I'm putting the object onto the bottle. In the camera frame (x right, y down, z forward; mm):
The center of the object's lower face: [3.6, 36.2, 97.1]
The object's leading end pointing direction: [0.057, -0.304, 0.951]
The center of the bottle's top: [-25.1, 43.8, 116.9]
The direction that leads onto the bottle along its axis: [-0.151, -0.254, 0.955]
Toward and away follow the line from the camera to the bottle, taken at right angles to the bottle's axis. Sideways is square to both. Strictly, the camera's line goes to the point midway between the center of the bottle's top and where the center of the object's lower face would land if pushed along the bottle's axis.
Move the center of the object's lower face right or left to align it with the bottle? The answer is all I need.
Left

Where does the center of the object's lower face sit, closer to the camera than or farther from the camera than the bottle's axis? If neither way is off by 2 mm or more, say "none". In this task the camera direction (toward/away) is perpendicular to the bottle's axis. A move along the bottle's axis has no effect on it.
Closer

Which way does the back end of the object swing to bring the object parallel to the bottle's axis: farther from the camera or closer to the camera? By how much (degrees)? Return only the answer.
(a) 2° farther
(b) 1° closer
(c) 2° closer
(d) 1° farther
c

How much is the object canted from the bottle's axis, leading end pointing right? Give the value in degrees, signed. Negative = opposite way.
12
